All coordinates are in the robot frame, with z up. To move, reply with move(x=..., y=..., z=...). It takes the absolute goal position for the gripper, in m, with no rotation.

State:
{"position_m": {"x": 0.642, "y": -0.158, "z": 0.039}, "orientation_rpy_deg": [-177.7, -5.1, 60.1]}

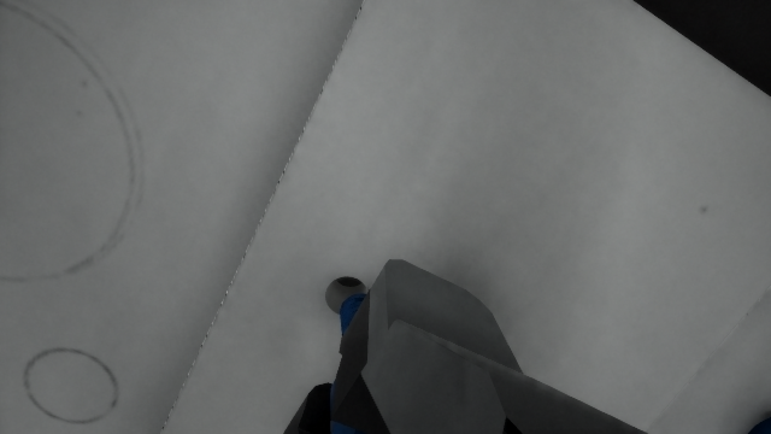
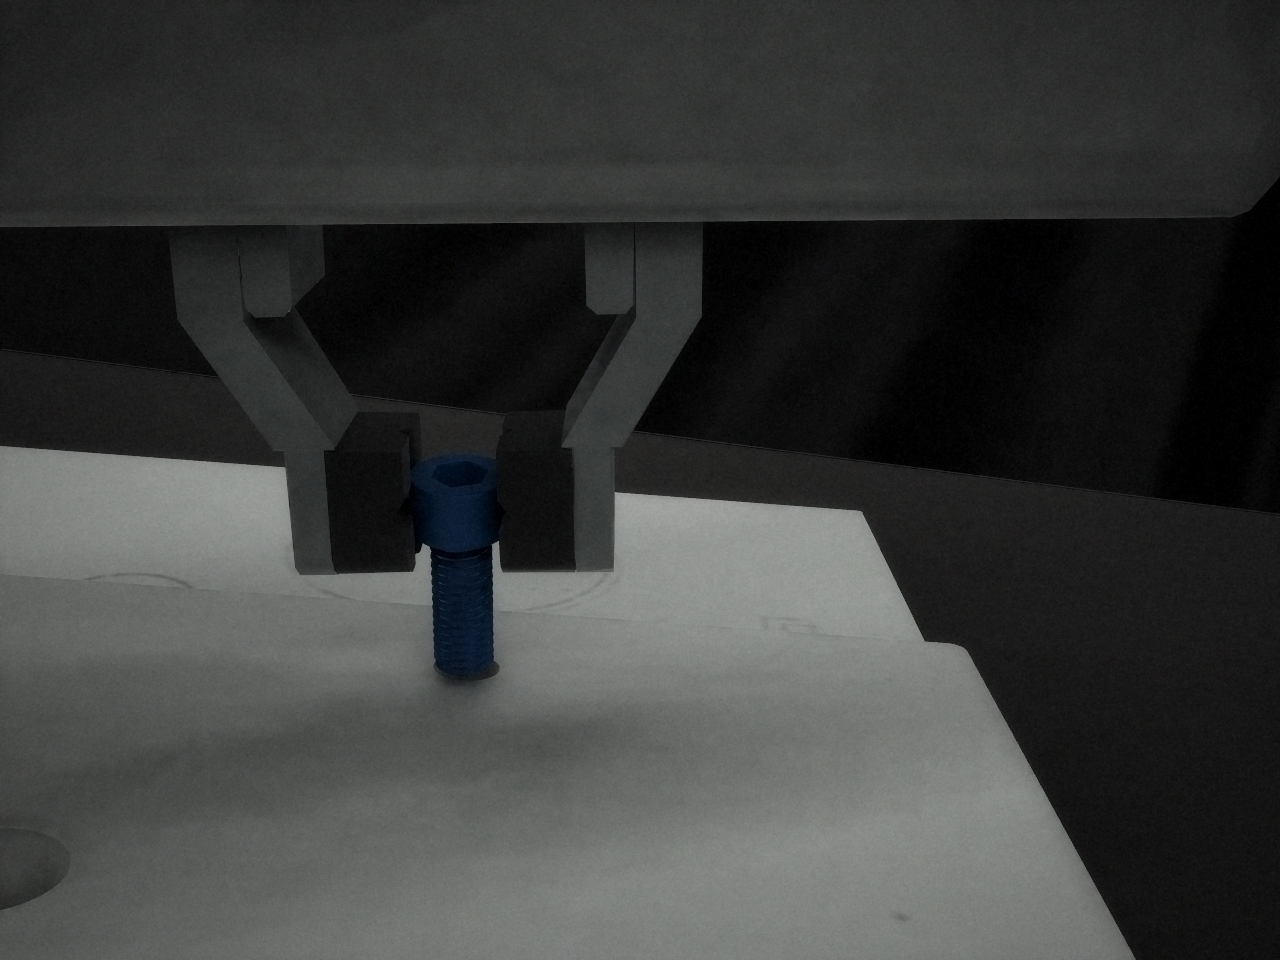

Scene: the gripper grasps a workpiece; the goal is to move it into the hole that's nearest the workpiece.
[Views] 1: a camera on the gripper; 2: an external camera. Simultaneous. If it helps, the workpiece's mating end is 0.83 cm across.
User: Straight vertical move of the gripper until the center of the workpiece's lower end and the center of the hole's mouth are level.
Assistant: move(x=0.642, y=-0.158, z=0.037)
